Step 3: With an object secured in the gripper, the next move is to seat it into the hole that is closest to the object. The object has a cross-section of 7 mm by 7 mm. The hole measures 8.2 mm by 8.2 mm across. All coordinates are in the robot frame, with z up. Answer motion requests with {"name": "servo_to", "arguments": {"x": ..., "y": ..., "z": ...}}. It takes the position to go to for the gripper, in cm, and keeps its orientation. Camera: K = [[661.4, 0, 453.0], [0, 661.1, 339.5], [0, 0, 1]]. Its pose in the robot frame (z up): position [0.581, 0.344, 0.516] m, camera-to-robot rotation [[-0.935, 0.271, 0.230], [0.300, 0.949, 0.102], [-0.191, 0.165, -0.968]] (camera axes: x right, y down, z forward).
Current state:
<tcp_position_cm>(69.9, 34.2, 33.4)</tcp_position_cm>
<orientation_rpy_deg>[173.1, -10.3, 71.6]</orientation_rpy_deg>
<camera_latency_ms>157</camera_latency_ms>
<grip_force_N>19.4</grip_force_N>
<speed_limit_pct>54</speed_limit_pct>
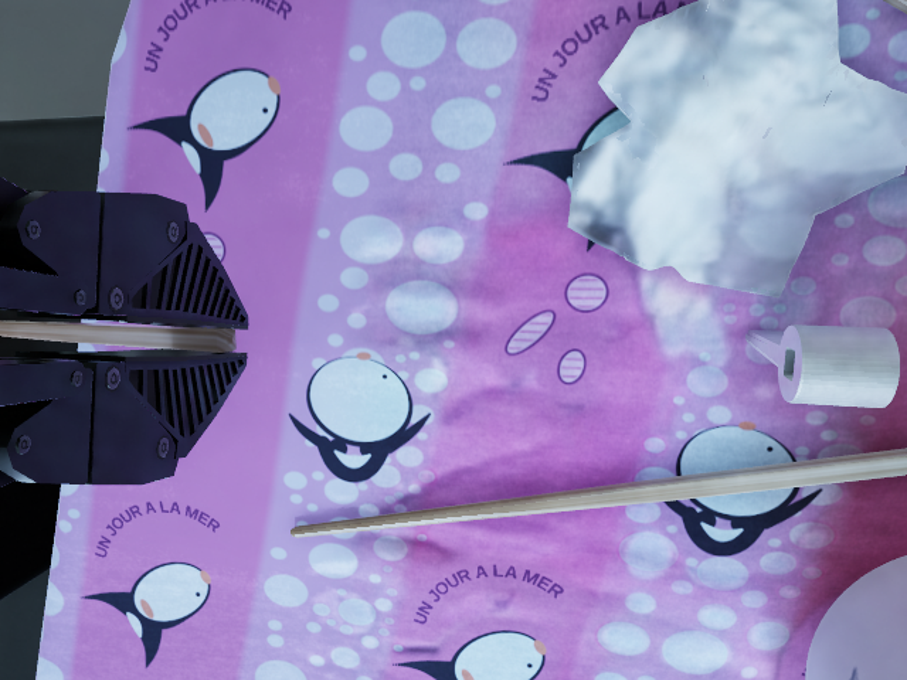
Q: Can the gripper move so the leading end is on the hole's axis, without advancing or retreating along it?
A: {"name": "servo_to", "arguments": {"x": 69.9, "y": 34.3, "z": 32.5}}
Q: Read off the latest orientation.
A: [173.1, -10.3, 71.6]
